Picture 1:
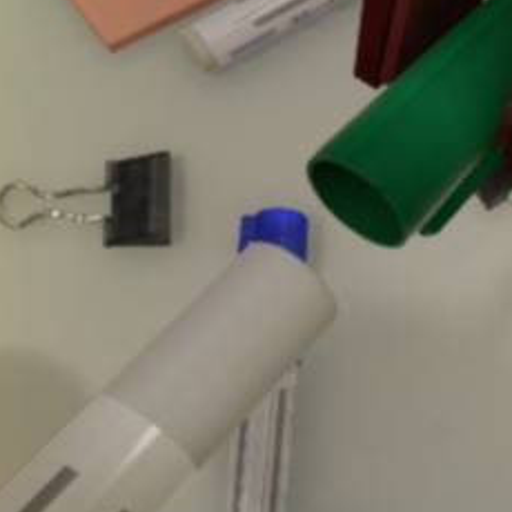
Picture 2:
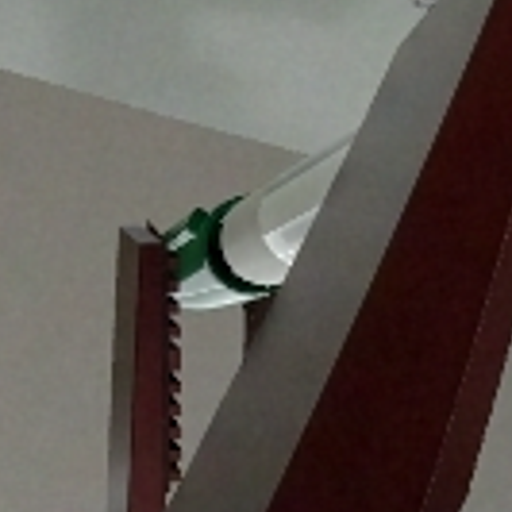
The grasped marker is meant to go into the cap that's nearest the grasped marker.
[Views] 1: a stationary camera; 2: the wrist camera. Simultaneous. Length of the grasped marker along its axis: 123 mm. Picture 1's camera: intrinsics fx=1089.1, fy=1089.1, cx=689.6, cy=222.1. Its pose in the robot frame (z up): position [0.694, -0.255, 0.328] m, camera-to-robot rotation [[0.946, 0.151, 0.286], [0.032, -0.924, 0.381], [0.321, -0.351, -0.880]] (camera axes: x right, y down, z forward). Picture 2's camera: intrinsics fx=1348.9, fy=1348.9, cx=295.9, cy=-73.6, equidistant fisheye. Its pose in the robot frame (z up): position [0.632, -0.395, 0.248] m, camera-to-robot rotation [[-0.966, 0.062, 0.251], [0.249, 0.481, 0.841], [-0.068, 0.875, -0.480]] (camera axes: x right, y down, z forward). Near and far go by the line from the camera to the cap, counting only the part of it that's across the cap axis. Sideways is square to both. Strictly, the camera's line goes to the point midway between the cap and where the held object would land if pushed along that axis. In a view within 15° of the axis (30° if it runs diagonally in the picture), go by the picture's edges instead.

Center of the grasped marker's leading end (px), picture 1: (296, 278)
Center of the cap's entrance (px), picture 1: (356, 203)
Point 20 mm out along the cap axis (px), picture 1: (246, 316)
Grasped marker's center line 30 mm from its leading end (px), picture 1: (102, 480)
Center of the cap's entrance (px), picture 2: (253, 244)
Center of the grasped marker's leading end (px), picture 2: (264, 240)
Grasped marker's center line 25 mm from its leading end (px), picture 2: (312, 216)
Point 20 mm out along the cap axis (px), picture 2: (287, 225)
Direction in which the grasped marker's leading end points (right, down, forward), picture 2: [-0.27, 0.34, 0.90]
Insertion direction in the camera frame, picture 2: [-0.27, 0.36, 0.89]
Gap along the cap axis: 13.2 mm
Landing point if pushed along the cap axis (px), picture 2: (243, 252)
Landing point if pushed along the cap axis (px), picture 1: (366, 205)

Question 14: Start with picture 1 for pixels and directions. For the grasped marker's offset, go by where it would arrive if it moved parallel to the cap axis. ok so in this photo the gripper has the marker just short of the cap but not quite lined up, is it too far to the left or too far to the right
too far to the right

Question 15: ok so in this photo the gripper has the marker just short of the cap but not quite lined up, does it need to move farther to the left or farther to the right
farther to the left

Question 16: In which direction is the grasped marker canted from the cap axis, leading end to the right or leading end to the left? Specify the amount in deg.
0 degrees

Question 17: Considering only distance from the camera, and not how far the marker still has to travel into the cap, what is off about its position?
It is too close to the camera

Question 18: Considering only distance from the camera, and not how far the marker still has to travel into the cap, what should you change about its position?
Move it farther from the camera

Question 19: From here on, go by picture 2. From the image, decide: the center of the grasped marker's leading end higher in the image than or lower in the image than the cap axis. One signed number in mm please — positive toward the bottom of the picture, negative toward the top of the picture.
0.3

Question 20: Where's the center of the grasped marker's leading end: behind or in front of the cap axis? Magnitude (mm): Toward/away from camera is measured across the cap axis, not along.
In front, 2.0 mm

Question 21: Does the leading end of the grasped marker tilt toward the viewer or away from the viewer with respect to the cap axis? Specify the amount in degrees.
Away, 1 degree
